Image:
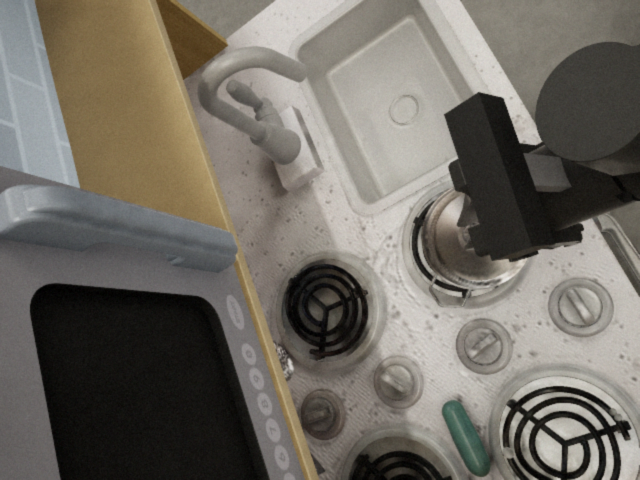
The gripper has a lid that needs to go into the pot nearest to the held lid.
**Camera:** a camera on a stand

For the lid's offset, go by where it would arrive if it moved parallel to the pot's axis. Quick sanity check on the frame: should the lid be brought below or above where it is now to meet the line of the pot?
Above
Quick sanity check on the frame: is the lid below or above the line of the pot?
Below
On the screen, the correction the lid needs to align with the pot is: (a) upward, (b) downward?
(a) upward
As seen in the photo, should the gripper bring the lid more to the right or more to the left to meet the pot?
It should bring it more to the left.
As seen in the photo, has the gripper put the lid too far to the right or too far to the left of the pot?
It has put it too far to the right.
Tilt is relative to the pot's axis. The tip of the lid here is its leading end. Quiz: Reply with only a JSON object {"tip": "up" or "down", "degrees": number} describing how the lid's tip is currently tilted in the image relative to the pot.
{"tip": "up", "degrees": 3.5}
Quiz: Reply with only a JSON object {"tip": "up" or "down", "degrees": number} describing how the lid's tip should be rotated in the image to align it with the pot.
{"tip": "down", "degrees": 3.5}
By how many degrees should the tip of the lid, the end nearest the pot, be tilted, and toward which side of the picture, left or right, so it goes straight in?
3.5° to the left
